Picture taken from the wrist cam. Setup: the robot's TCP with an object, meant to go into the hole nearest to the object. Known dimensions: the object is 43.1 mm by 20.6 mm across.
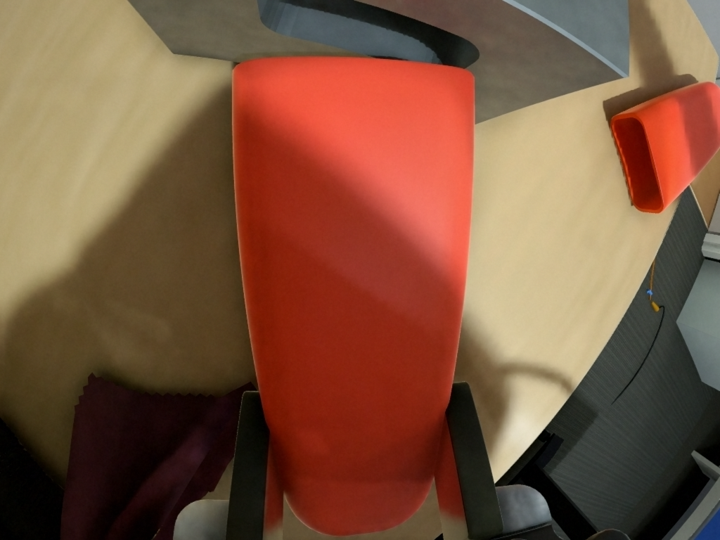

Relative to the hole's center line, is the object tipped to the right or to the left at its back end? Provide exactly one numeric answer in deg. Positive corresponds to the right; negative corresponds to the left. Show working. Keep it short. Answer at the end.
Leading end at (354, 73)
50 mm back along its center line: (355, 327)
If it were straight, that would be at (293, 331)
The difference has a component of 62.0 px to the right
At about 5.03 px/mm, that's 62.0 / 5.03 = 12.3 mm
Its back end leans asin(12.3 / 50) = 14° that way, so its leading end points to the left
Answer: 14
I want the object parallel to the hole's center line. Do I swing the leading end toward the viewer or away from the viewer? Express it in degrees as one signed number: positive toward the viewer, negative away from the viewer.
-6
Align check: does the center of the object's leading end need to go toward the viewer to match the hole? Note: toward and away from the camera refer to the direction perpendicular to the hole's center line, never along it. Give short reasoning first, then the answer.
Leading end at (354, 73), hole at (366, 32)
Gap along the axis ≈ 11.1 mm
Pushed straight in, it lands at (367, 25)
Its miss has a component of 7.9 px toward the viewer
Scale that way ≈ 2.29 px/mm
Offset = 7.9 / 2.29 = 3.4 mm
Answer: no
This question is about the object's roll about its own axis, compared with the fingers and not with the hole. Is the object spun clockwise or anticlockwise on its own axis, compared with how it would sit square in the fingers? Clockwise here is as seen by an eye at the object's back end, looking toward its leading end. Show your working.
Across its leading end, its midline runs from (236, 76) to (461, 82)
Square in the fingers, that would run from (239, 78) to (466, 80)
So it's rolled about 6° clockwise
Answer: clockwise
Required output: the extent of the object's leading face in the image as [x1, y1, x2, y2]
[233, 56, 473, 89]
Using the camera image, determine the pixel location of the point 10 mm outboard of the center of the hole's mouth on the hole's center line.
(354, 74)
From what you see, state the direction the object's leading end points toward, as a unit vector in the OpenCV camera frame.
[0.00, -0.96, -0.28]
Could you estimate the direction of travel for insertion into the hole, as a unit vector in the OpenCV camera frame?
[0.23, -0.96, -0.15]
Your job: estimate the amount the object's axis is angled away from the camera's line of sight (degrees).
75 deg
